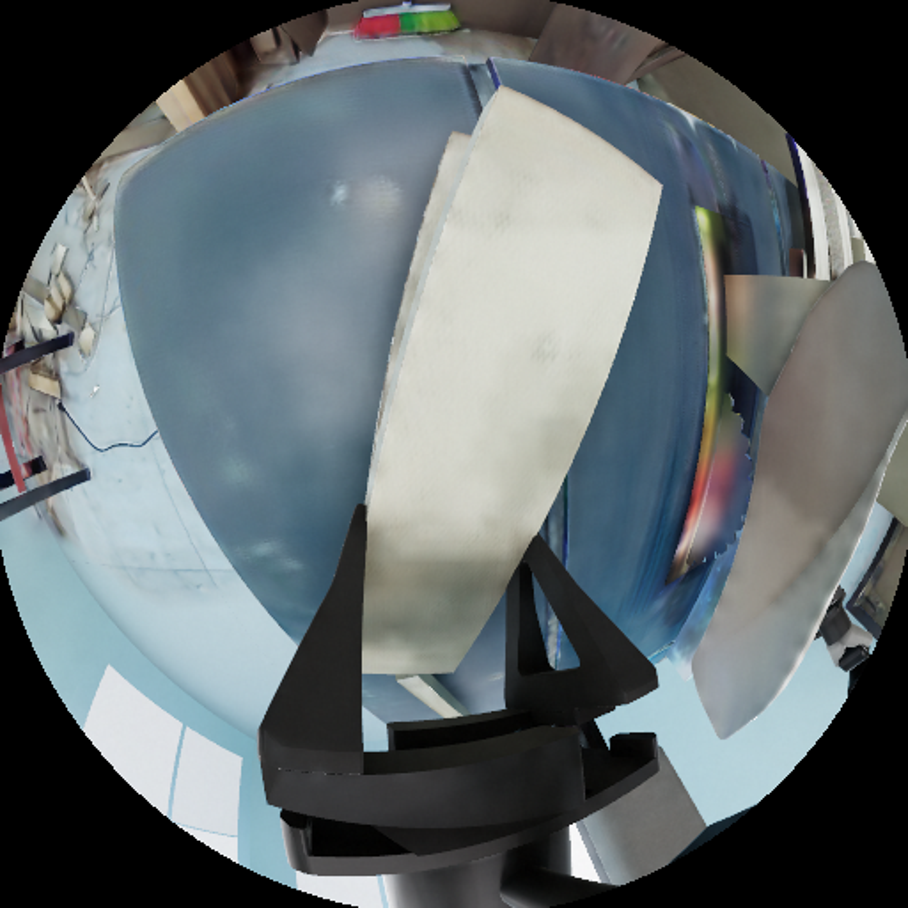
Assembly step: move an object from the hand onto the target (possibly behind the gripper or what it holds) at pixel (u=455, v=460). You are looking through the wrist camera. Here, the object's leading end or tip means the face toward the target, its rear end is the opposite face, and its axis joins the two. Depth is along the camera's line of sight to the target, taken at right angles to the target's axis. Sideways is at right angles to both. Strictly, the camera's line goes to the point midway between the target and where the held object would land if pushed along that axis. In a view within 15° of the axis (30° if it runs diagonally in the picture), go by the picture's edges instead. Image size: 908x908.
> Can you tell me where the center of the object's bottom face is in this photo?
(461, 469)

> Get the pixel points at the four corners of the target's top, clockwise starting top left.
(451, 127), (602, 190), (457, 644), (354, 643)

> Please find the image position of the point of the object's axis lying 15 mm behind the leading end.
(473, 492)

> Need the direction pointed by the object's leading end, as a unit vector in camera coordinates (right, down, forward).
[-0.23, -0.44, 0.87]

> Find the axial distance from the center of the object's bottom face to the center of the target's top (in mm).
8.8 mm

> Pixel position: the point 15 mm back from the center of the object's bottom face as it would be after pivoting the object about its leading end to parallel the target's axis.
(471, 490)

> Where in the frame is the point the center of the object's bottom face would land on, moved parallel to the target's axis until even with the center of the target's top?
(456, 458)

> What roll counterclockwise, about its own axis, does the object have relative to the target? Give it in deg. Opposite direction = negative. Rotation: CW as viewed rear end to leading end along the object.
-3

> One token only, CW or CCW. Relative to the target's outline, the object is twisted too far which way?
CW

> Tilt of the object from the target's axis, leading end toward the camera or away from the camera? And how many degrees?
Toward, 3°
